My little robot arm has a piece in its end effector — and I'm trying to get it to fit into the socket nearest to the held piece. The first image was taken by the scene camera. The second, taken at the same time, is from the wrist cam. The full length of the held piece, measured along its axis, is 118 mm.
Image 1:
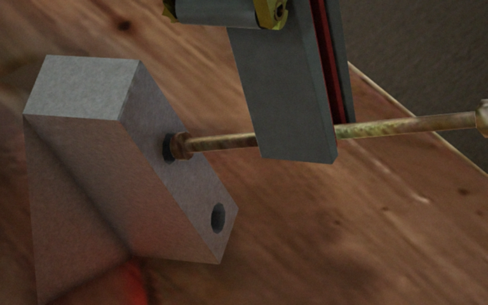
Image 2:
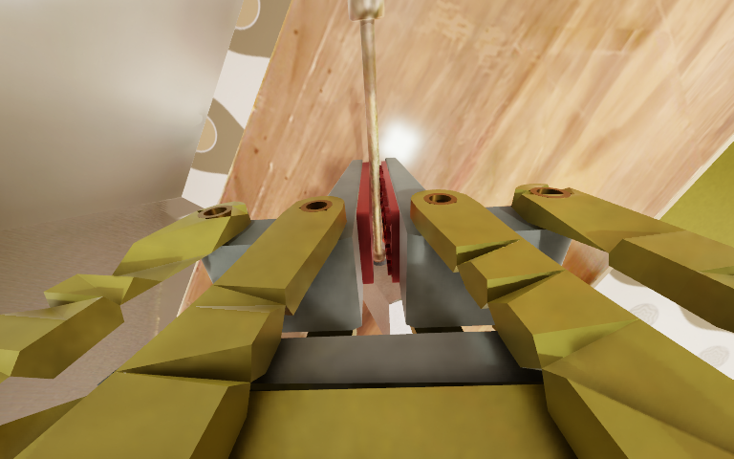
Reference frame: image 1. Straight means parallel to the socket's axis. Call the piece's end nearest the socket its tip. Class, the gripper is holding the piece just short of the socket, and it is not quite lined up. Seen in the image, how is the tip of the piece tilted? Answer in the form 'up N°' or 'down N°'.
down 8°
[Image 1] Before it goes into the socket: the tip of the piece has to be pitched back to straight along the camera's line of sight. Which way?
Toward the lens
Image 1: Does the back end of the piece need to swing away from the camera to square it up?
Yes
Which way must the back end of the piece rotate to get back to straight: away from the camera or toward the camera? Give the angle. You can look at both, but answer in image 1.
Away from the camera, 6°
